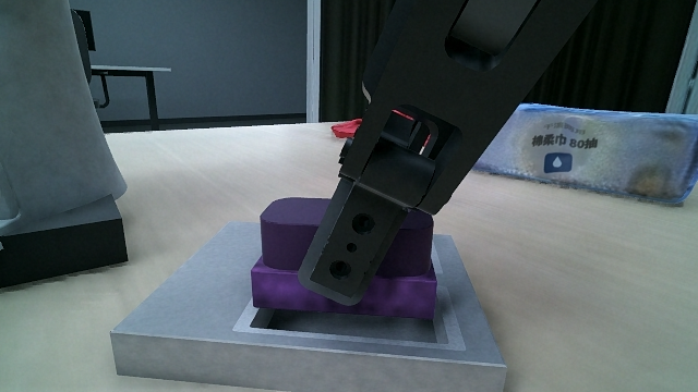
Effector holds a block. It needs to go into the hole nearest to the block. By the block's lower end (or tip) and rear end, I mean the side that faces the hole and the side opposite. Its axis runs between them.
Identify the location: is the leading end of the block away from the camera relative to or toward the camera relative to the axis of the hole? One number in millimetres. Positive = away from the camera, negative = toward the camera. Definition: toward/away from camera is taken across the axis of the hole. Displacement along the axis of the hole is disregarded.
8

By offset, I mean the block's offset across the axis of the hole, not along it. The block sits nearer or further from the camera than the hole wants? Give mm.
Further, 8 mm.

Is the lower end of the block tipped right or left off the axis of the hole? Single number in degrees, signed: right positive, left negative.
1

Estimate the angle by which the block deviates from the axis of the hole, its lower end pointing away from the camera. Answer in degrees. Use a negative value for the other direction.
0

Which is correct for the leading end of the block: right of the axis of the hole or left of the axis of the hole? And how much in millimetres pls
Left, 2 mm

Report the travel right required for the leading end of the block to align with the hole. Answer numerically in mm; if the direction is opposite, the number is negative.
2
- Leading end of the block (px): [346, 290]
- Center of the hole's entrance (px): [351, 306]
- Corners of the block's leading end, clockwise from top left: [277, 266], [425, 274], [434, 320], [252, 308]
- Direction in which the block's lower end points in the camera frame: [-0.01, 0.95, 0.30]
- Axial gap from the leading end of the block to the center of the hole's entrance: 2 mm
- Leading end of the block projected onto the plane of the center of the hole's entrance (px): [346, 294]
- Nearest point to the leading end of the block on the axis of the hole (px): [351, 301]
